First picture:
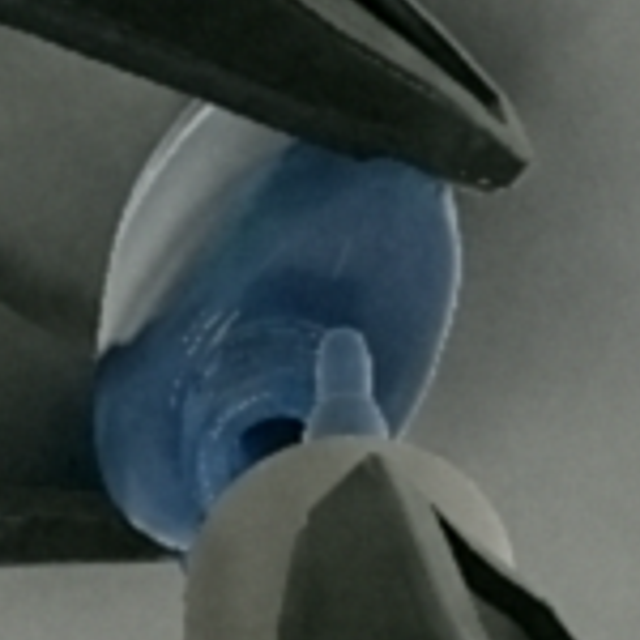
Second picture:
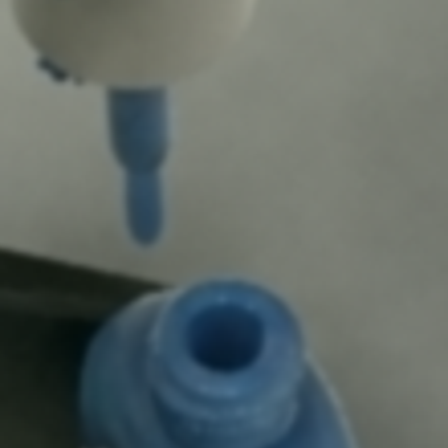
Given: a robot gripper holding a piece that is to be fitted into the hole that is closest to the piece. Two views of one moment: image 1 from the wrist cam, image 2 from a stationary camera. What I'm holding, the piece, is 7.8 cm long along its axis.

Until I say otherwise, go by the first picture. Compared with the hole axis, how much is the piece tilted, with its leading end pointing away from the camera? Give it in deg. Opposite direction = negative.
0
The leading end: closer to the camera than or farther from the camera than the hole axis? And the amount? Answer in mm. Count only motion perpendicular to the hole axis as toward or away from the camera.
closer, 9 mm
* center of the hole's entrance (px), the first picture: [281, 464]
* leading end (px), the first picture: [342, 339]
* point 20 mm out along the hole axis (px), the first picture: [282, 608]
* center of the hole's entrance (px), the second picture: [225, 336]
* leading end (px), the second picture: [145, 240]
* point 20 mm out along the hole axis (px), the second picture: [227, 206]
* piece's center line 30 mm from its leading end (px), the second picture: [134, 25]
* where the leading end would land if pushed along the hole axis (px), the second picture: [146, 253]
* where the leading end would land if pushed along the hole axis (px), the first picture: [341, 327]
